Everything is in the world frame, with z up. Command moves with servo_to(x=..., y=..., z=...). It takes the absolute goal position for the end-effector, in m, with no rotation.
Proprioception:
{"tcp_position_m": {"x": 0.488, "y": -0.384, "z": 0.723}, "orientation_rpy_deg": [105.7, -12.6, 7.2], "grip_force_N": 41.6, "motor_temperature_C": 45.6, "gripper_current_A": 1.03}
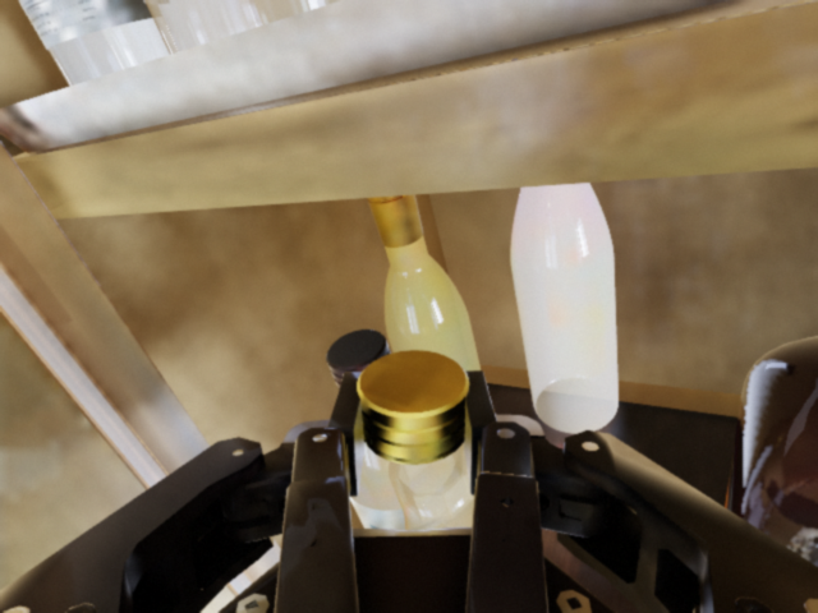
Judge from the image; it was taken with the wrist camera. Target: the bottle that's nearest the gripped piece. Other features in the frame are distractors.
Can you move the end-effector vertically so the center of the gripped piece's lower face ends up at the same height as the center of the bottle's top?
servo_to(x=0.488, y=-0.384, z=0.693)
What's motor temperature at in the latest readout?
45.6 C
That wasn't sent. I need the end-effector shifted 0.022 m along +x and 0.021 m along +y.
servo_to(x=0.510, y=-0.363, z=0.723)
